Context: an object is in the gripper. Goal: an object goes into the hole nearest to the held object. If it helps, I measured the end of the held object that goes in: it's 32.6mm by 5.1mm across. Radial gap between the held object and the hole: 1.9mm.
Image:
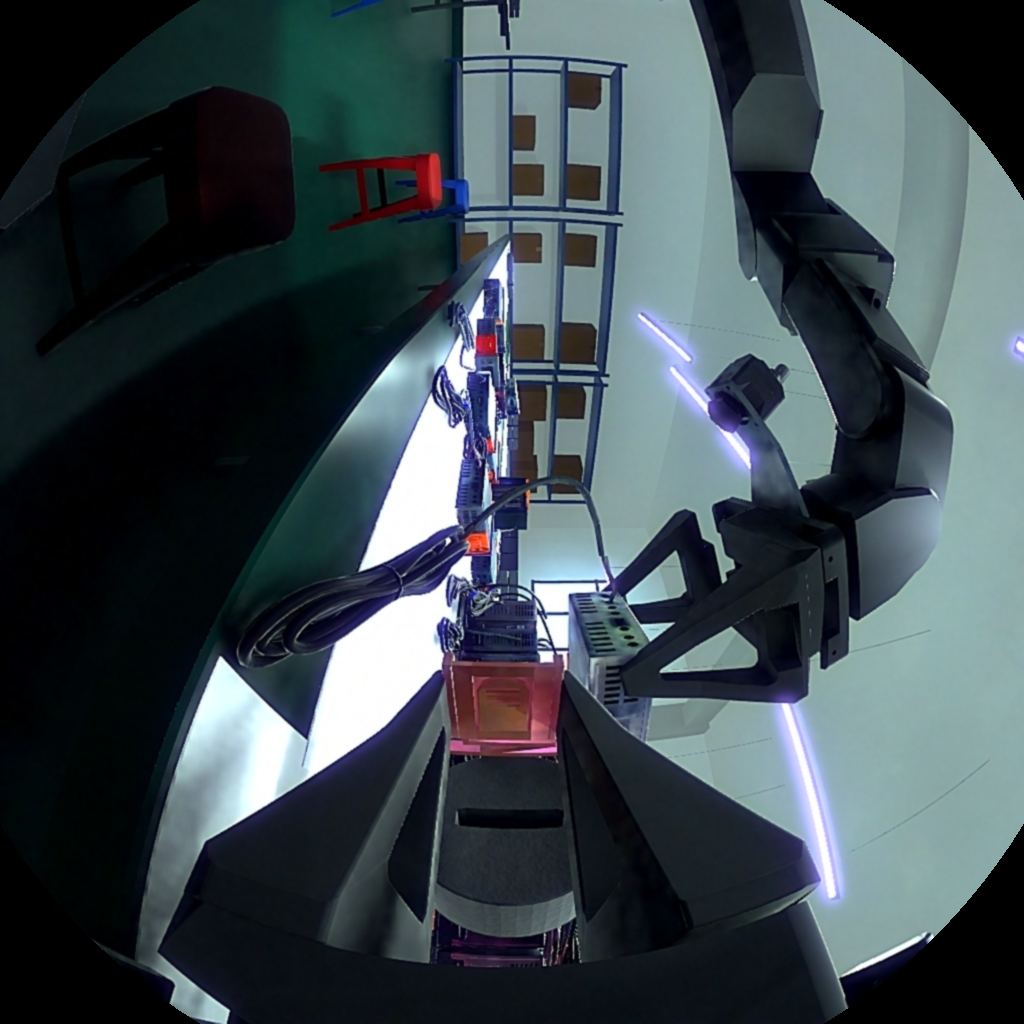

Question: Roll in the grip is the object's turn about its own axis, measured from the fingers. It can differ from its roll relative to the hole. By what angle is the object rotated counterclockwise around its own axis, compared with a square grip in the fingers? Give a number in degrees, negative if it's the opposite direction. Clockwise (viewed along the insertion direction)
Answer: -2
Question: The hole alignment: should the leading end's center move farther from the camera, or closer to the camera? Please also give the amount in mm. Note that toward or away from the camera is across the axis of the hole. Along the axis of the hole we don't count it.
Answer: Farther, 0.2 mm
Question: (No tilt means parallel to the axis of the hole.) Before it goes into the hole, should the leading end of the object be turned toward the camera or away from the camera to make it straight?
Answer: toward
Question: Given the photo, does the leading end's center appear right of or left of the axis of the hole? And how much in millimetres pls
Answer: Left, 2.0 mm
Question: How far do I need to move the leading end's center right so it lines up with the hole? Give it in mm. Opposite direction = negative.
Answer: 2.0
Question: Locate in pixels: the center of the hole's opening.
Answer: (510, 818)
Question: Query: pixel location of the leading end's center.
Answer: (504, 751)
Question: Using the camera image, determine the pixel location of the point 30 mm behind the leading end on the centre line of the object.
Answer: (503, 678)
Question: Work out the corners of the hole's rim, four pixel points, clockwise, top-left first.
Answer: (457, 807), (564, 808), (566, 827), (454, 826)
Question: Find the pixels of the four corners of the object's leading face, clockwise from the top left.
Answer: (448, 743), (560, 745), (561, 756), (447, 754)
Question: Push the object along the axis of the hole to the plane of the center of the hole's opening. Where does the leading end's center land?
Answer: (504, 819)
